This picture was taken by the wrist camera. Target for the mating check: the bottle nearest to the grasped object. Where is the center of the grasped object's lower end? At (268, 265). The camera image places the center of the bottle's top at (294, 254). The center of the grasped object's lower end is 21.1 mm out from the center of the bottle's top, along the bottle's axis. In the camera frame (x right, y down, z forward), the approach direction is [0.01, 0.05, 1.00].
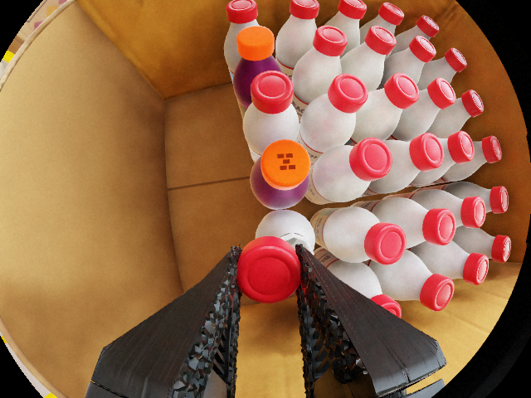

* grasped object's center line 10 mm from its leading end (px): (268, 273)
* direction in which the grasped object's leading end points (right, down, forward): [0.00, -0.06, 1.00]
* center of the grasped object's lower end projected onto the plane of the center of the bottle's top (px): (268, 255)
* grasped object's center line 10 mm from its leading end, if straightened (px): (268, 270)
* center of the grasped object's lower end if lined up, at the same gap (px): (299, 264)
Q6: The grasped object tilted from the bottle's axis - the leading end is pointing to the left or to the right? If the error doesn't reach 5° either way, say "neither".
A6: neither
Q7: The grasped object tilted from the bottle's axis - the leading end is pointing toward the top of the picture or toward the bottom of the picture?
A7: up
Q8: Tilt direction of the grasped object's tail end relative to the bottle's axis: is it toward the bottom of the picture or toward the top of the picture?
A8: down
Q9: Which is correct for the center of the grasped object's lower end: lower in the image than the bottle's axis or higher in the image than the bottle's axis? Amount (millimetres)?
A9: lower, 0.2 mm
